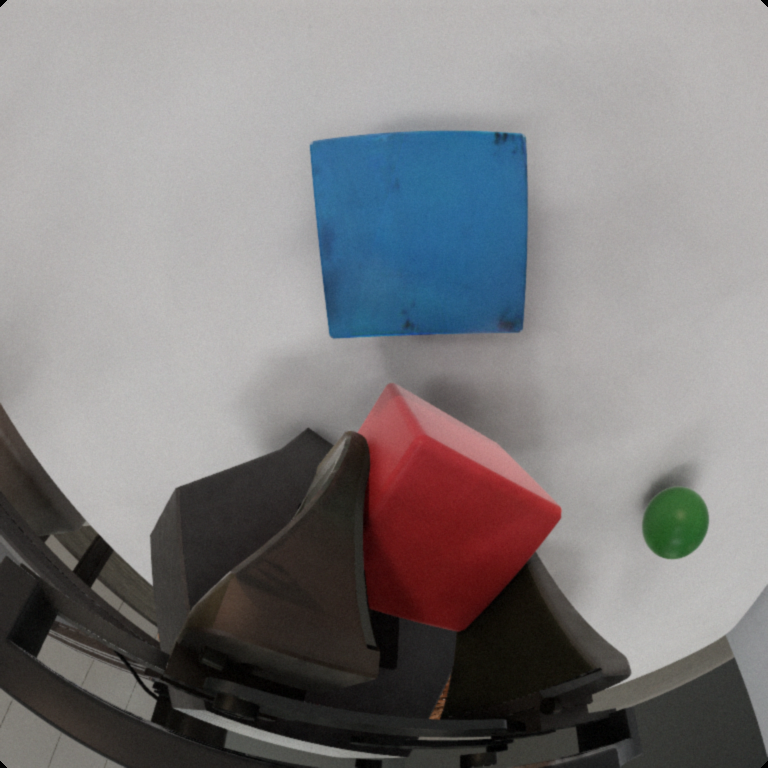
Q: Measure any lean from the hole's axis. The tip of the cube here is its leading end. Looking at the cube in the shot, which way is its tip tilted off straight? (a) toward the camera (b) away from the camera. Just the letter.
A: a
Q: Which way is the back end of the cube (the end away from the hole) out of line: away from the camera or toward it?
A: Away from the camera
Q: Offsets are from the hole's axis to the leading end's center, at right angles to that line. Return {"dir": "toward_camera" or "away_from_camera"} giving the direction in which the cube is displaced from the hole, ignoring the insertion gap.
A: {"dir": "away_from_camera"}
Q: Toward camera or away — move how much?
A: 2 mm toward the camera.
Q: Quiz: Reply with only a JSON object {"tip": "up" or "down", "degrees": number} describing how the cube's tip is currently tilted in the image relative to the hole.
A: {"tip": "down", "degrees": 17}
